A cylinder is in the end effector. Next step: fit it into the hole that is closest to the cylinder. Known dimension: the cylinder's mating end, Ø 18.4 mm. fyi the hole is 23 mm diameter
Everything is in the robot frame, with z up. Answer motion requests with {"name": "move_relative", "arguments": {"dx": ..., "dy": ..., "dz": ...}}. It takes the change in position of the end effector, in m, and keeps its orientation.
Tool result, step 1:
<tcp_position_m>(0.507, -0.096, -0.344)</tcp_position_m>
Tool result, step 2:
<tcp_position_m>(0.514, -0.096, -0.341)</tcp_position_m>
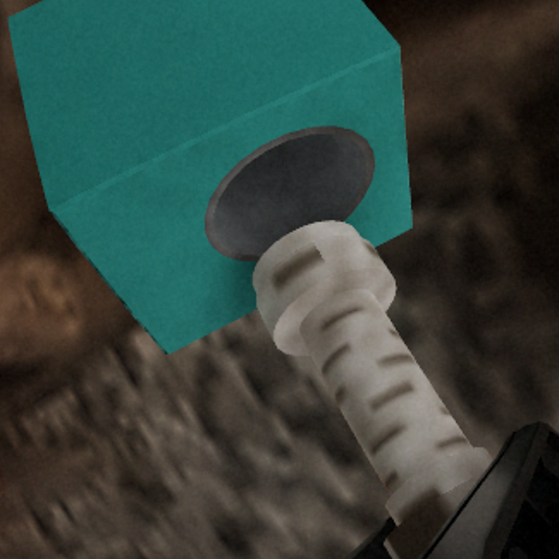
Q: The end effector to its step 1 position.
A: {"name": "move_relative", "arguments": {"dx": -0.007, "dy": 0.000, "dz": -0.003}}

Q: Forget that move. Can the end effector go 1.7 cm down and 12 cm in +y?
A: {"name": "move_relative", "arguments": {"dx": 0.000, "dy": 0.120, "dz": -0.017}}
